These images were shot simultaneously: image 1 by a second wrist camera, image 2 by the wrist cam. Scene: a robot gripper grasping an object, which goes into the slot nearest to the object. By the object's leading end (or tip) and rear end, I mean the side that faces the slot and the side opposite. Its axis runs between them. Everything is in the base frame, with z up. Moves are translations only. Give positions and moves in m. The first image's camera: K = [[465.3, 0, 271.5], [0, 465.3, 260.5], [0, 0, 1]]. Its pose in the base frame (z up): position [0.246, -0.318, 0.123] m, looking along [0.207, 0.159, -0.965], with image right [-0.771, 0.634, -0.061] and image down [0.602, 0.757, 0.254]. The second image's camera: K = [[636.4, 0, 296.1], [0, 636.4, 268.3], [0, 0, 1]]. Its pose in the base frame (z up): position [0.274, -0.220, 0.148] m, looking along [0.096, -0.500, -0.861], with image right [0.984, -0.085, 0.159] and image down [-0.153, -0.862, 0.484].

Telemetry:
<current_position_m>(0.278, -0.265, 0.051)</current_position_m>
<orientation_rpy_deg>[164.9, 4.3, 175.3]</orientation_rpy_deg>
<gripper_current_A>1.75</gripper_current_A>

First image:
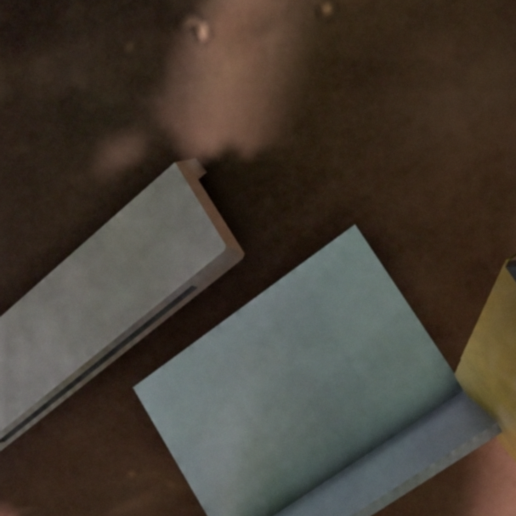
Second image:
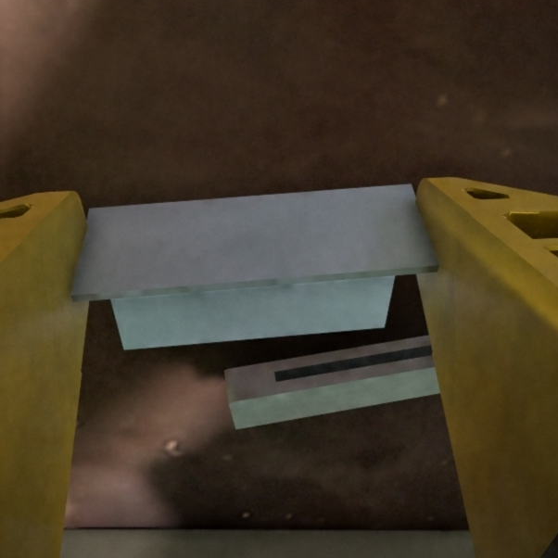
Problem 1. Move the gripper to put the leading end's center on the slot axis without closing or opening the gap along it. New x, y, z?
(0.310, -0.269, 0.057)
